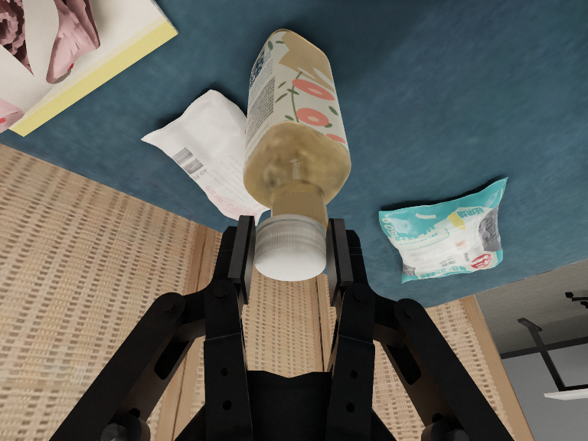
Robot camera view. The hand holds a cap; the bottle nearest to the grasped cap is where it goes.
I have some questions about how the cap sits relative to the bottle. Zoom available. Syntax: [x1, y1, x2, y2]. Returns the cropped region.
[210, 160, 360, 310]
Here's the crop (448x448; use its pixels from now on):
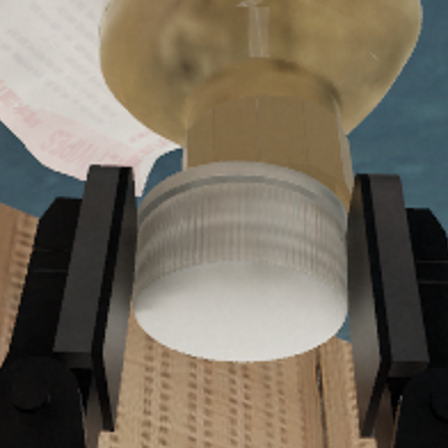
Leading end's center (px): (241, 225)
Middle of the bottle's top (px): (269, 214)
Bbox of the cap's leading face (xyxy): [136, 160, 347, 278]
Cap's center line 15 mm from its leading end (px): (240, 298)
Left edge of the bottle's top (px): (182, 219)
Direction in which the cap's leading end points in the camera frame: [0.01, -0.80, 0.60]
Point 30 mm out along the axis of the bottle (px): (279, 364)
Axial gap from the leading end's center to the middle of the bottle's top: 4 mm
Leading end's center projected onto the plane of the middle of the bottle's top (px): (241, 208)
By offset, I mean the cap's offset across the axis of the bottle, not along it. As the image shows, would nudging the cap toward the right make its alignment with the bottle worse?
No
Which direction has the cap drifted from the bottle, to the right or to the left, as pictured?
It has drifted to the left.
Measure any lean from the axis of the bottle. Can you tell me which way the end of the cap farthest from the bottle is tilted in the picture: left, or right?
Left
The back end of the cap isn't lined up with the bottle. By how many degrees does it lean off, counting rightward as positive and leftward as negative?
-3°
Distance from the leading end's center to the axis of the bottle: 6 mm
